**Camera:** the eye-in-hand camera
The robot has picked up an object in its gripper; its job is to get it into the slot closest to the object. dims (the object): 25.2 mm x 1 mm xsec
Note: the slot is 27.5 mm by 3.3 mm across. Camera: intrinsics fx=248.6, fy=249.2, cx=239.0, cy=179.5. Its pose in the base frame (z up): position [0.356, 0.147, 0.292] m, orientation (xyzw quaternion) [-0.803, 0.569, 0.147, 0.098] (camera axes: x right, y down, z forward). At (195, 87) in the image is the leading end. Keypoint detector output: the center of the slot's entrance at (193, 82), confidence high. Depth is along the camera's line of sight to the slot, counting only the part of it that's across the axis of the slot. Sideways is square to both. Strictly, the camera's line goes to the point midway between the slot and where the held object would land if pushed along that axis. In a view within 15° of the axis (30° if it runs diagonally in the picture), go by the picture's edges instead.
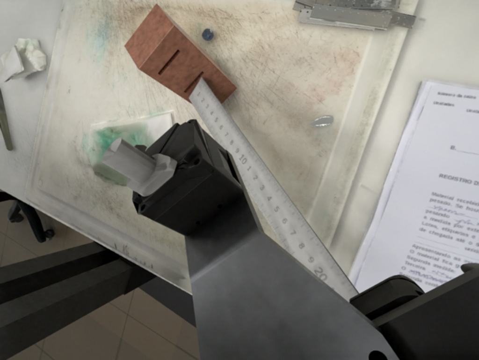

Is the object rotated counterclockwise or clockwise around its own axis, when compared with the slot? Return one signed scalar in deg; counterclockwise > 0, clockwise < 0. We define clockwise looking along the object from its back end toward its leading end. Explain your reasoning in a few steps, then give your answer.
Across its leading end, its midline runs from (188, 98) to (201, 77)
Matched to the slot, that would run from (186, 97) to (203, 78)
So it's rolled about 12° counterclockwise
Answer: +12

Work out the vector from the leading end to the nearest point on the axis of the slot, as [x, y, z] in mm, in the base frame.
[1.9, -1.2, -0.3]

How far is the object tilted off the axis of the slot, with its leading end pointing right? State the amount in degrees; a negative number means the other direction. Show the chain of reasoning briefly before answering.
Leading end at (195, 87)
50 mm back along its center line: (216, 119)
If it were straight, that would be at (219, 121)
The difference has a component of 1.2 px left
At about 1.11 px/mm, that's 1.2 / 1.11 = 1.1 mm
Its back end leans asin(1.1 / 50) = 1° that way, so its leading end points right
Answer: +1

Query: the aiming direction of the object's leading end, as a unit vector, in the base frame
[0.50, 0.82, -0.28]

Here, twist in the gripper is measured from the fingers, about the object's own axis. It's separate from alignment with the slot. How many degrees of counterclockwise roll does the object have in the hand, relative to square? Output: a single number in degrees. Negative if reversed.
+15

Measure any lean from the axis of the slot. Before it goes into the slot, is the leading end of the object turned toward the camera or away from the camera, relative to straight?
away

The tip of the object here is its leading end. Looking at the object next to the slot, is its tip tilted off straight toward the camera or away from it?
Its tip is tilted off away from the camera.

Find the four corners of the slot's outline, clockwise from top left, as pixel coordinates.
(202, 71), (204, 72), (185, 93), (183, 91)

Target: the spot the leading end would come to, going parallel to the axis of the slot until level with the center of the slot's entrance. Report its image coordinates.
(192, 83)

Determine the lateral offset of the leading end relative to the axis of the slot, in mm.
2.3 mm
